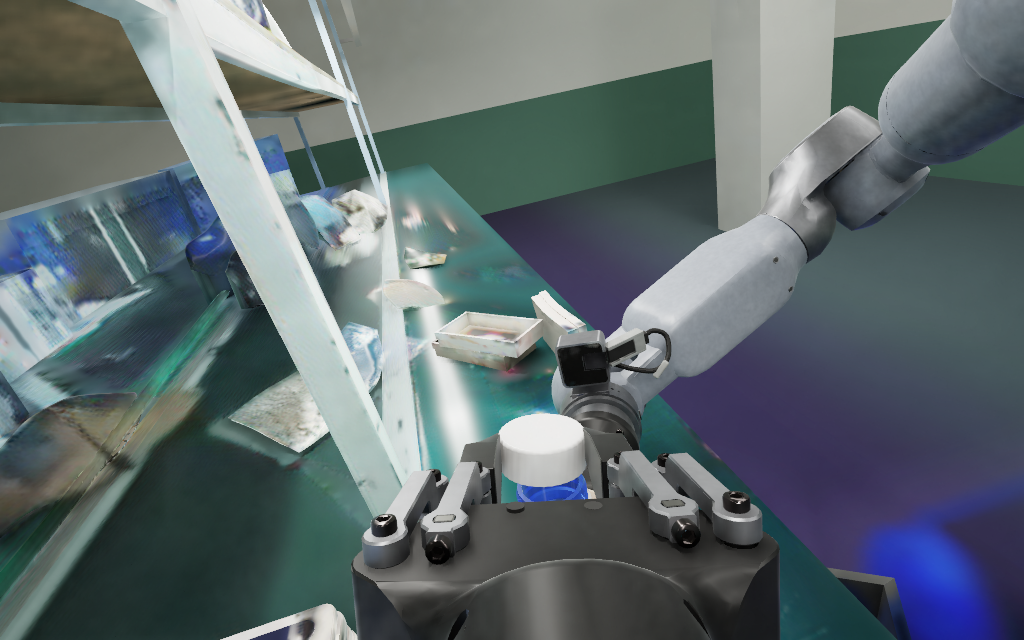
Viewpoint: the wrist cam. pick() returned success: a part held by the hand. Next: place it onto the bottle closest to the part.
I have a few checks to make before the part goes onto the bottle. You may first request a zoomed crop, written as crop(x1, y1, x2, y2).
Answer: crop(420, 370, 600, 550)
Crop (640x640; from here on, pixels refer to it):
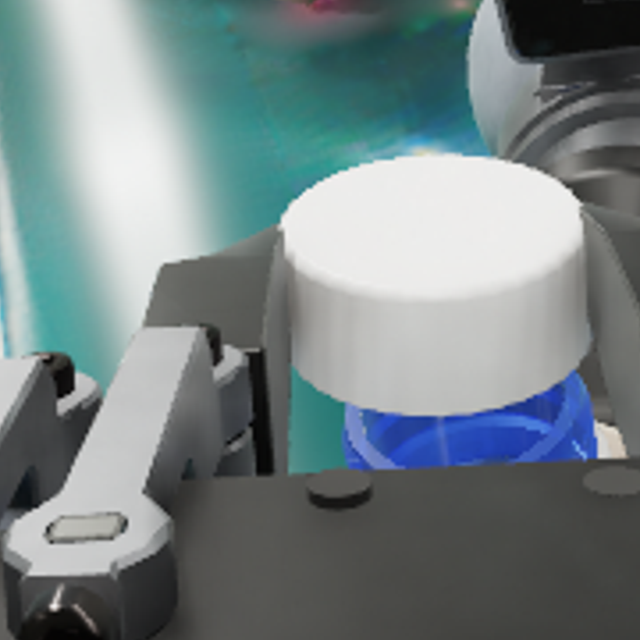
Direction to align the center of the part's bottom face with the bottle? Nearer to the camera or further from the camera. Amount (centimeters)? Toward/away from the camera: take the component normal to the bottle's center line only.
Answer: 0.6 cm further
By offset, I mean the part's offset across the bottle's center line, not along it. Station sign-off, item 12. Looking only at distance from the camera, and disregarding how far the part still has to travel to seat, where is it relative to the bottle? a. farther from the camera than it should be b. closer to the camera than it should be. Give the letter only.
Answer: b
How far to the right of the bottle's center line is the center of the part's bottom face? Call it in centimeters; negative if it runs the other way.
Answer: -0.1
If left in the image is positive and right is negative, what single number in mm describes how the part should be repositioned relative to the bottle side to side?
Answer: -1 mm
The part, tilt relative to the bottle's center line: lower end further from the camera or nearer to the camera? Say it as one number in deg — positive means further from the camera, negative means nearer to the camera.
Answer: -9.2
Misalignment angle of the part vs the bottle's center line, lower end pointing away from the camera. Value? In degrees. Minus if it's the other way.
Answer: -9.2
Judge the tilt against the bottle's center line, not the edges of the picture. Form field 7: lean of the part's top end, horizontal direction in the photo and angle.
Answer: Right, 7.9°
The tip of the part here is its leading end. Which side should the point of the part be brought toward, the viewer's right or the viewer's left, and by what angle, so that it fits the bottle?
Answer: The viewer's right, 7.9°
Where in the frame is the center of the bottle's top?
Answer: (461, 399)
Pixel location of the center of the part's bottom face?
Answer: (437, 332)
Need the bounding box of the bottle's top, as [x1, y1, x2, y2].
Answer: [344, 319, 580, 486]
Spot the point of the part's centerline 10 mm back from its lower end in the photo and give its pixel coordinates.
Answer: (433, 256)
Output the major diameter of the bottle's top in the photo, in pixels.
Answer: 239
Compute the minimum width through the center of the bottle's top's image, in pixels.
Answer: 164
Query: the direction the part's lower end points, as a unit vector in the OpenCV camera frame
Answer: [0.07, 0.97, 0.24]
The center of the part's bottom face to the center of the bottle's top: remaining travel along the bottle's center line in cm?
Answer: 1.6 cm
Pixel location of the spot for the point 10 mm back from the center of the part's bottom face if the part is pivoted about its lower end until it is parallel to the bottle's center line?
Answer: (423, 265)
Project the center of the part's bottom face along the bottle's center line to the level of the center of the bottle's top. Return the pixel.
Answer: (459, 433)
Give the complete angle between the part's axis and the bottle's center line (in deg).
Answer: 12.1
